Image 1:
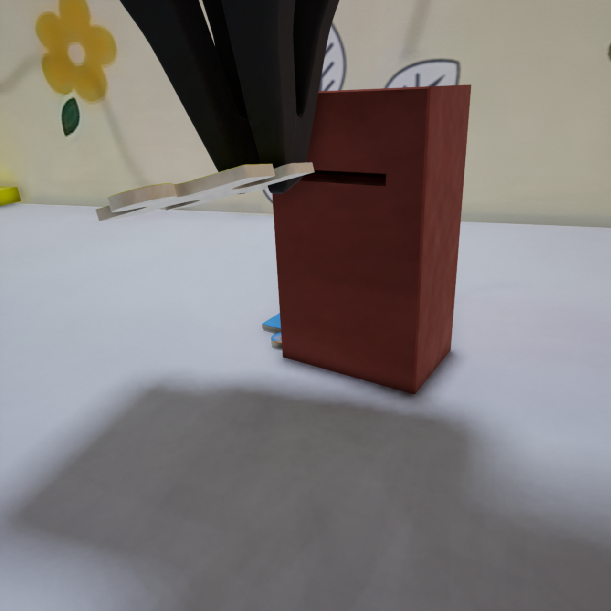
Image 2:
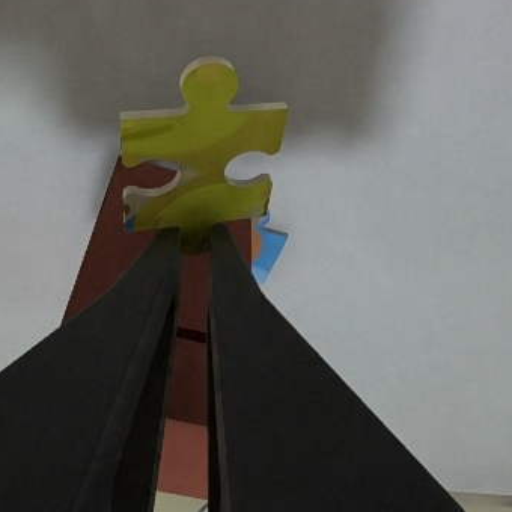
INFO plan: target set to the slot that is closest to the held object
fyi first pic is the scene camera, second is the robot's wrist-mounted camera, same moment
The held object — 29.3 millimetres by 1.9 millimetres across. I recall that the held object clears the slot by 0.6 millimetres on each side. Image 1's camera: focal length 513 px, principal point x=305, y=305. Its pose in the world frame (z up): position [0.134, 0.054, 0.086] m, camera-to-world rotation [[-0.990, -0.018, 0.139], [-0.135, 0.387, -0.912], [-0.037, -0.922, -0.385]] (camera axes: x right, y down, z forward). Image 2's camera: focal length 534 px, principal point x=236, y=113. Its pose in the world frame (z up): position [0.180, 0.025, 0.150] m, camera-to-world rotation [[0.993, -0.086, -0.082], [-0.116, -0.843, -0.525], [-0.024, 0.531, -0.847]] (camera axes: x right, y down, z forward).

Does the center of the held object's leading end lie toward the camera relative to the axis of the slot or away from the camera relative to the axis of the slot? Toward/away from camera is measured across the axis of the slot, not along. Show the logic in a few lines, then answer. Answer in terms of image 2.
Image 2: leading end at x=194, y=251, slot at x=167, y=329
Image 1: leading end at x=270, y=182, slot at x=335, y=177
Let g be the gap along the axis, d the offset away from image 2's camera, and s the offset to the right in image 2
s ≈ -1.5 mm
In image 2 it looks 16.5 mm out along the axis: 0.6 g + 0.8 d + 0.01 s = 16.5
In image 1 it looks -2.9 mm across the axis (down is positive): 0.87 d - 0.49 s = -2.9
Solving: g = 33.1 mm, d = -4.2 mm
=> Toward
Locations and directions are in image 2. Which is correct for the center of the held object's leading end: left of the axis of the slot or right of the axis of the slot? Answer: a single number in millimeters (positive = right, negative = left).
-1.5
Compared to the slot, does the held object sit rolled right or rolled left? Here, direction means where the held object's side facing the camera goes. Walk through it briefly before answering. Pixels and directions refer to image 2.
Across its leading end, its midline runs from x=178, y=253 to x=209, y=249
Matched to the slot, that would run from x=178, y=249 to x=209, y=253
So it's rolled about 16° right
=> Right
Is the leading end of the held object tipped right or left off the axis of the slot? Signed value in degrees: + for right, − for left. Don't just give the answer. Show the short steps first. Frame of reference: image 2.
Leading end at x=194, y=251
30 mm back along its center line: x=203, y=150
If it were straight, that would be at x=238, y=145
The difference has a component of 29.6 px left
At about 5.36 px/mm, that's 29.6 / 5.36 = 5.5 mm
Its rear end leans asin(5.5 / 30) = 11° that way, so its leading end points right
=> 11
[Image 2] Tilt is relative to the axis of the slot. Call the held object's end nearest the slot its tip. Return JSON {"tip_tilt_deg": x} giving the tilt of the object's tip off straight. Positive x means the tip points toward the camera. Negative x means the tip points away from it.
{"tip_tilt_deg": -9}
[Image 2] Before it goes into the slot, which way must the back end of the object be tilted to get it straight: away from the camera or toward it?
The back end must be tilted 9° away from the camera.
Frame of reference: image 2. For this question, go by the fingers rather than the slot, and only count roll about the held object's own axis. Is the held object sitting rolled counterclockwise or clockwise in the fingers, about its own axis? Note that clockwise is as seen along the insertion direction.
Counterclockwise
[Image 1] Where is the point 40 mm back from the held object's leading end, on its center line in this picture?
x=163, y=195
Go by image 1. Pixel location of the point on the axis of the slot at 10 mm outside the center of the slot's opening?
x=316, y=182
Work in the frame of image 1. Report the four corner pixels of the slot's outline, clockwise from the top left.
x=290, y=169, x=385, y=173, x=385, y=186, x=291, y=180
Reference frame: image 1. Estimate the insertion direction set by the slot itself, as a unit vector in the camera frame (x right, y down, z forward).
[0.55, -0.34, 0.76]
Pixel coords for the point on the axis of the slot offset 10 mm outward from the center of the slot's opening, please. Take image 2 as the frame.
x=178, y=305
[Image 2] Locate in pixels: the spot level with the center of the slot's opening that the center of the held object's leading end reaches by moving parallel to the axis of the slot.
x=156, y=340
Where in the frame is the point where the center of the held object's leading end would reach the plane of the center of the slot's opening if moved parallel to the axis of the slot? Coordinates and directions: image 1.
x=343, y=163
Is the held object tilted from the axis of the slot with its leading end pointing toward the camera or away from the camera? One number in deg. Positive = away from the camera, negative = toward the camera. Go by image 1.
14
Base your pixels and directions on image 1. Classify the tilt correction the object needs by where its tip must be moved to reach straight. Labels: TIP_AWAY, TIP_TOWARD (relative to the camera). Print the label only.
TIP_TOWARD
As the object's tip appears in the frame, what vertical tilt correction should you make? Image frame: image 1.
Tip tilted up
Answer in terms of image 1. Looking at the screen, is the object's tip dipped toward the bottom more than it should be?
Yes
